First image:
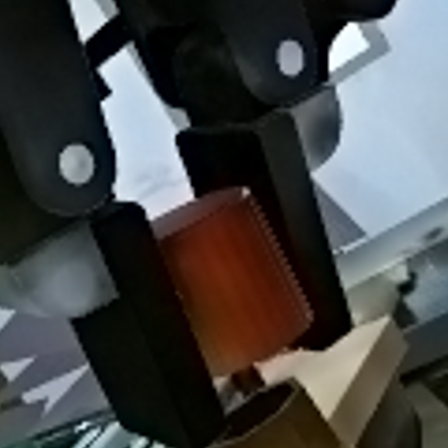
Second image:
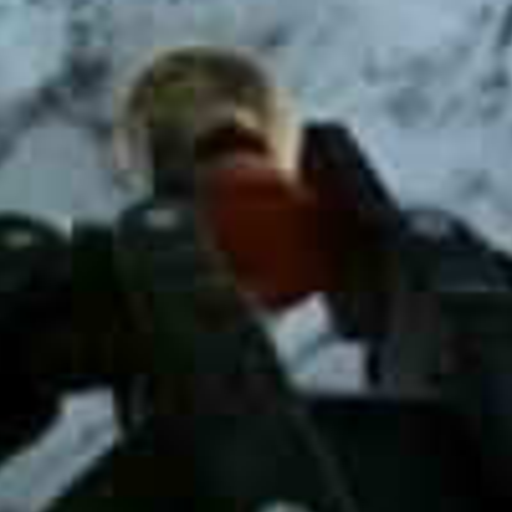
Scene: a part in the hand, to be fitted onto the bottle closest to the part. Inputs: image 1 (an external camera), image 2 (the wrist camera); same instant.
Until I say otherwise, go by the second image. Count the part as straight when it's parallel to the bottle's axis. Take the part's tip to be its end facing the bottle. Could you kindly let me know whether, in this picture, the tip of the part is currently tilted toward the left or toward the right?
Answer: The tip is tilted toward the left.
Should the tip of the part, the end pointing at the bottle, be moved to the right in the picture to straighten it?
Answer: Yes
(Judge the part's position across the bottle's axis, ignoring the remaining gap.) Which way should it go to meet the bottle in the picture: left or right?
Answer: Left
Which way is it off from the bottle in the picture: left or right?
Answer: Right
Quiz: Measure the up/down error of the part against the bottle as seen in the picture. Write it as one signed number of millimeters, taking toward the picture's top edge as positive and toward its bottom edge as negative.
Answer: -6 mm
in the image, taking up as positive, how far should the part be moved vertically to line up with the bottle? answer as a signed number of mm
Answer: +6 mm
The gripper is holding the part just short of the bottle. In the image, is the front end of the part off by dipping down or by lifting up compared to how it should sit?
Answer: up
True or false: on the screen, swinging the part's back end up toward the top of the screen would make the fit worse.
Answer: False
